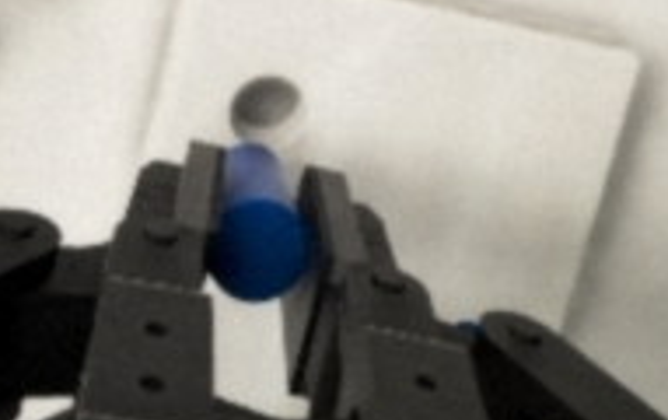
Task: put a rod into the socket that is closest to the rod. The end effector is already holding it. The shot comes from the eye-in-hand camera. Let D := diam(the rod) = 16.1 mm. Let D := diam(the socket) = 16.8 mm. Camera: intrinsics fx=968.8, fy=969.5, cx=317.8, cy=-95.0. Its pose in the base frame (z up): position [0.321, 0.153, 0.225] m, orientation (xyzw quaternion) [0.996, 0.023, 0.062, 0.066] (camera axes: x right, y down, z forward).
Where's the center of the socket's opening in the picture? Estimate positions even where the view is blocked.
[268, 113]

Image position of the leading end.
[247, 182]

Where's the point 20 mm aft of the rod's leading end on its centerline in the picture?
[250, 205]

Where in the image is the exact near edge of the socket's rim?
[262, 77]

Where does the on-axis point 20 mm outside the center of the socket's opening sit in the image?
[275, 148]

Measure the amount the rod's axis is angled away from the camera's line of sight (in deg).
12.5

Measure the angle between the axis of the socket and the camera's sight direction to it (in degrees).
20.2

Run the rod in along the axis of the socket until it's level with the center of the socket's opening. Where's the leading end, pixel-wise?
[244, 156]

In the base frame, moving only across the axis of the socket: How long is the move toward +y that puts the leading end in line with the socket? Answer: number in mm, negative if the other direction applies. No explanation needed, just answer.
10

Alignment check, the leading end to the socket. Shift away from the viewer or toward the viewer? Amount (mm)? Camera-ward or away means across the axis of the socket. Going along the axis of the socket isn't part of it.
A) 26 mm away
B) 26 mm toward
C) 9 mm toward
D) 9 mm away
C

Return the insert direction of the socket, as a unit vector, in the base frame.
[0.00, 0.00, -1.00]

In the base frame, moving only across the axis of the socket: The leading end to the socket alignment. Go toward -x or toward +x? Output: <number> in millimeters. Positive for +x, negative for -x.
5

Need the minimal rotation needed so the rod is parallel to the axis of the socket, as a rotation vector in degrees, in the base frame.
[11, 2, 0]

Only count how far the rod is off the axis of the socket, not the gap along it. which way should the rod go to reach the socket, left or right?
right

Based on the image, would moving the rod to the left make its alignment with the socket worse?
Yes

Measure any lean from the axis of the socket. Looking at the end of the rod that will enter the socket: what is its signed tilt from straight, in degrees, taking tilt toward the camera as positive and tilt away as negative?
-11.3°

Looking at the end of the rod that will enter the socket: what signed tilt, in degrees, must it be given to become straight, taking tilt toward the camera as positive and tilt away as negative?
11.3°
